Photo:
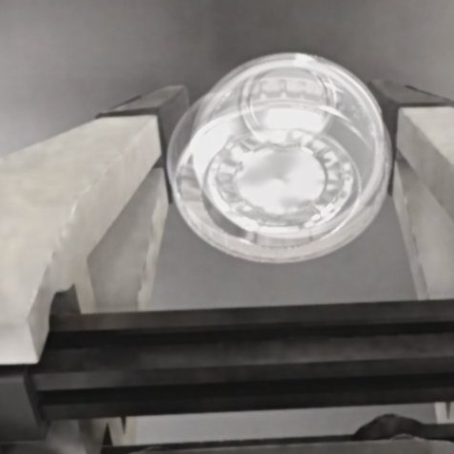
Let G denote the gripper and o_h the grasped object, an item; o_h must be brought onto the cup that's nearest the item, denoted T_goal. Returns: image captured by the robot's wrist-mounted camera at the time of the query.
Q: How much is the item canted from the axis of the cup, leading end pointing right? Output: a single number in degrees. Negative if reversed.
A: -1
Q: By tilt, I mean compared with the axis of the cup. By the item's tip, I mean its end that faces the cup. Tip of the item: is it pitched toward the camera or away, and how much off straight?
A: Toward, 17°
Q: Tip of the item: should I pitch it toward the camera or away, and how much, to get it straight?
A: Away, 17°
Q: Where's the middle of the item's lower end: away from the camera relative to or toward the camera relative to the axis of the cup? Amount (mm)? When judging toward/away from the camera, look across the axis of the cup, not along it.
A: 0 mm
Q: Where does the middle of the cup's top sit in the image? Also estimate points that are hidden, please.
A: [289, 151]
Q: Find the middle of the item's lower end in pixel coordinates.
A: [280, 165]
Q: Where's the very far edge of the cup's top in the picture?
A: [290, 241]
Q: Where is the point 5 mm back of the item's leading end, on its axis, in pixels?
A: [280, 181]
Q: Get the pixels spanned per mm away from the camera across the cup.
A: 4.2
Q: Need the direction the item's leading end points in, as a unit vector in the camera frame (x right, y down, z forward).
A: [-0.05, -0.54, 0.84]
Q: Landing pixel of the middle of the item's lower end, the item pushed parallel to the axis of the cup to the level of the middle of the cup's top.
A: [280, 153]
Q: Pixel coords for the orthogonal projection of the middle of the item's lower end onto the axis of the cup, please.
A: [290, 163]
